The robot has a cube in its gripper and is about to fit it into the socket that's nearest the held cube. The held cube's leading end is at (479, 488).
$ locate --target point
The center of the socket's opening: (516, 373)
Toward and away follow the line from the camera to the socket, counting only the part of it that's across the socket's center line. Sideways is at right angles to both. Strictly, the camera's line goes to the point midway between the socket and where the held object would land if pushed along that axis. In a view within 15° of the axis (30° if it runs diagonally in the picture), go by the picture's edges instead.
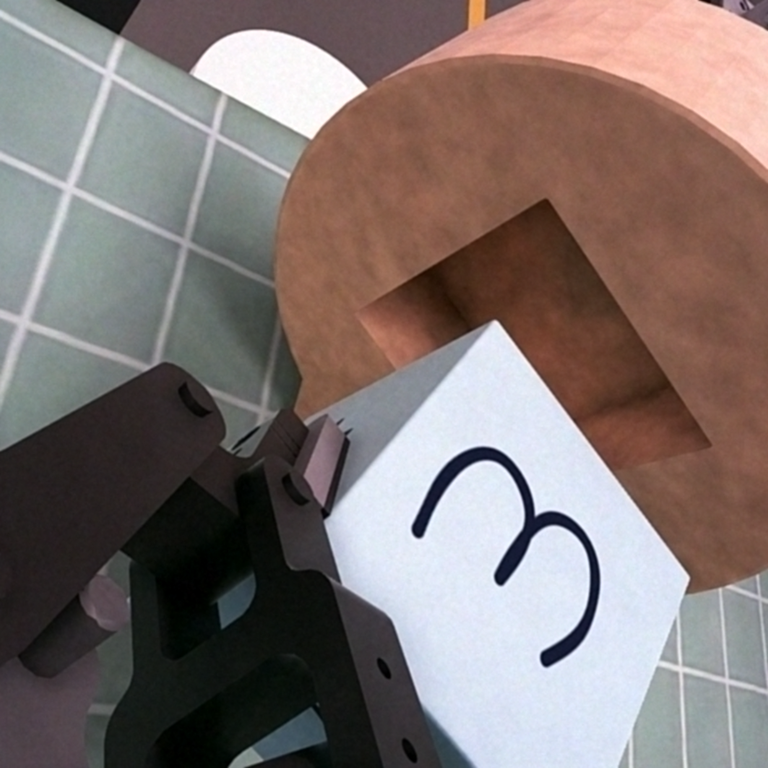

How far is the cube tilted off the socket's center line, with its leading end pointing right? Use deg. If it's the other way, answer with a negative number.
0

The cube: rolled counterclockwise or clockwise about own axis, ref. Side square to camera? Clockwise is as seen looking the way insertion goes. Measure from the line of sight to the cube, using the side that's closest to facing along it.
Clockwise

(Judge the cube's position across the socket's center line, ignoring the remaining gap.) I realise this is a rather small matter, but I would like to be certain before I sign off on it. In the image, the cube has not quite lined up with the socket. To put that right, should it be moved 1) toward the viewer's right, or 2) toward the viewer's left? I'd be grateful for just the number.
2

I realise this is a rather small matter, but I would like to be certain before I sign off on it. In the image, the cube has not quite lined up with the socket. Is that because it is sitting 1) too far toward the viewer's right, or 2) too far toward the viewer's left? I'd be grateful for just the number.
1

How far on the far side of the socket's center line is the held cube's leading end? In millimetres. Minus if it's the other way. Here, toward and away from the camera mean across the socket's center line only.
6.5

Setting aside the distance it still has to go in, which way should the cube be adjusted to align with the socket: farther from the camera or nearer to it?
Nearer

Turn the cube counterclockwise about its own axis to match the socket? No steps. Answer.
No

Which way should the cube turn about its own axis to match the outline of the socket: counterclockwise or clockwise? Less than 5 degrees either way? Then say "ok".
ok
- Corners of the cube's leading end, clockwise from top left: (307, 417), (496, 317), (692, 577), (466, 609)
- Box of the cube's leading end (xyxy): [307, 317, 692, 609]
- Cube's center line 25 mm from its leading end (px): (426, 564)
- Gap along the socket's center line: 32.2 mm
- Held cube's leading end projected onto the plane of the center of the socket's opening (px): (534, 409)
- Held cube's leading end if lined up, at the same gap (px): (457, 450)
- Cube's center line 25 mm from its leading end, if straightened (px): (426, 563)
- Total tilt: 1 degree
